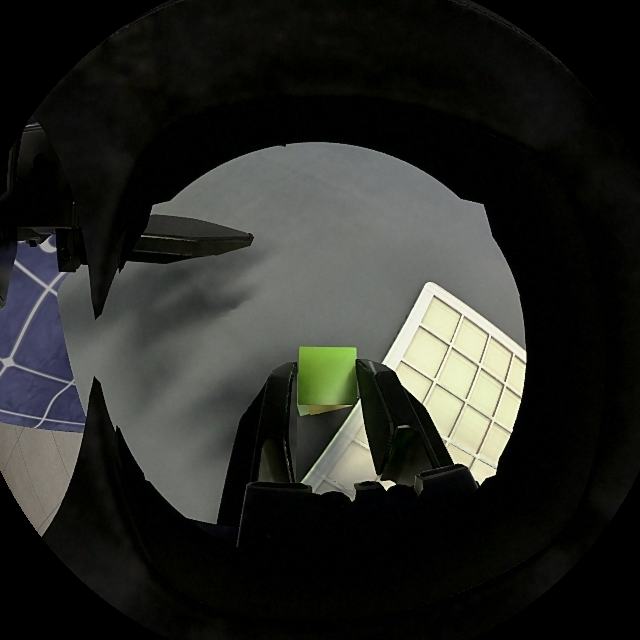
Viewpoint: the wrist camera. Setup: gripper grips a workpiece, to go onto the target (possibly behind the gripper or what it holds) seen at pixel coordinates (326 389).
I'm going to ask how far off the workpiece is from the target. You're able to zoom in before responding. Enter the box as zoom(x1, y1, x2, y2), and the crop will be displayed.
zoom(250, 310, 380, 440)
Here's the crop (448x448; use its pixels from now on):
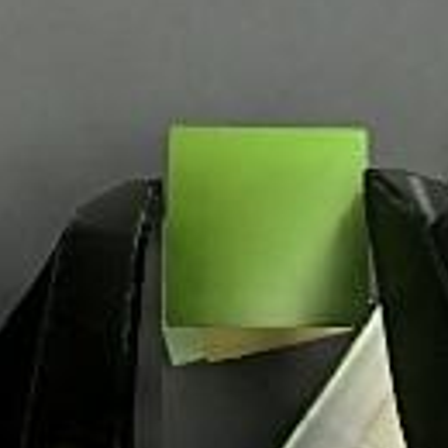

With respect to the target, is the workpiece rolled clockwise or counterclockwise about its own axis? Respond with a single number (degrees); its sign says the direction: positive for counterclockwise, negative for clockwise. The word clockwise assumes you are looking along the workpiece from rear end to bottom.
-13

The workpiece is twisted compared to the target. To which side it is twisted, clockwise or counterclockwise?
Clockwise

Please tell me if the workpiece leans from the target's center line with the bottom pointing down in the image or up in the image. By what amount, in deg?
Unclear from this view: somewhere between 26° up and 19° down. I'd look again from closer, or from another side.

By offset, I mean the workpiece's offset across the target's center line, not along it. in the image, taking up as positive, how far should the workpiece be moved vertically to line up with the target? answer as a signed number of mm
-2.4 mm

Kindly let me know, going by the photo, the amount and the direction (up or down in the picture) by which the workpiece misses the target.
Up, 2.4 mm

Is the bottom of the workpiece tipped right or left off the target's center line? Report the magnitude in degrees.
Hard to tell from this view: probably between 30° left and 14° right. A closer look or another angle would help.
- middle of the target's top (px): (264, 273)
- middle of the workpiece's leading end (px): (267, 228)
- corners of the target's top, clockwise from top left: (174, 216), (320, 185), (356, 329), (205, 363)
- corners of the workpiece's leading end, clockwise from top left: (170, 130), (363, 133), (366, 326), (165, 326)

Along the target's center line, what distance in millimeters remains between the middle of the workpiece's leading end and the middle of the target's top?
Hard to tell from nearly end-on: about 23 to 39 mm. A side view would settle it.
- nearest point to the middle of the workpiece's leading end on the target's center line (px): (280, 246)
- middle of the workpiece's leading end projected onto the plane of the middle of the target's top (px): (255, 260)
